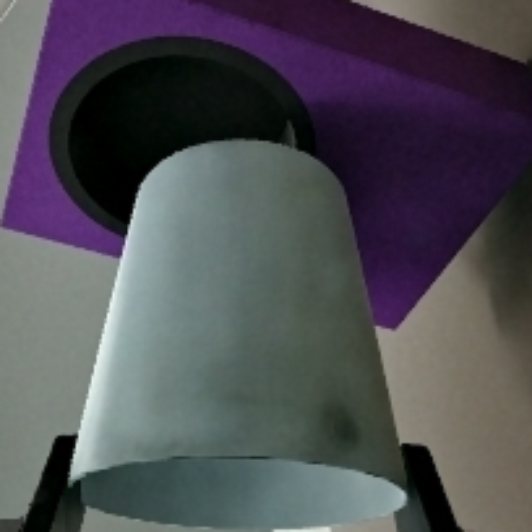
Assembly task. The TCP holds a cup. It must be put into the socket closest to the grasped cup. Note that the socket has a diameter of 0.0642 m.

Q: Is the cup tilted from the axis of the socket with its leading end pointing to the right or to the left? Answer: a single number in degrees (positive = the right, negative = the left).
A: 0
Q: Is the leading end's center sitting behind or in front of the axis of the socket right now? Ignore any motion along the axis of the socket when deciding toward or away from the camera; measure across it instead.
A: behind
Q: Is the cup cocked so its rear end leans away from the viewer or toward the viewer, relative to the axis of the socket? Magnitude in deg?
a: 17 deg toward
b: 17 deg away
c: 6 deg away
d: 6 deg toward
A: b
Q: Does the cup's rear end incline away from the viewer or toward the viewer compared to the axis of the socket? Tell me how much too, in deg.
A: 17 deg away
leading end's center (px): (242, 193)
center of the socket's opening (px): (182, 155)
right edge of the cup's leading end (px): (336, 197)
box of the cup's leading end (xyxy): [147, 135, 337, 240]
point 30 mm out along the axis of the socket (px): (175, 227)
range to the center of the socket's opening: 21.9 cm
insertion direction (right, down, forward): [0.02, -0.67, 0.74]
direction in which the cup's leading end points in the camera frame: [0.03, -0.85, 0.52]
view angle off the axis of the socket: 38 deg
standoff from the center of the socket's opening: 8.1 mm
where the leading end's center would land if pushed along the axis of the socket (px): (242, 175)
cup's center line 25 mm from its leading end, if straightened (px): (242, 255)
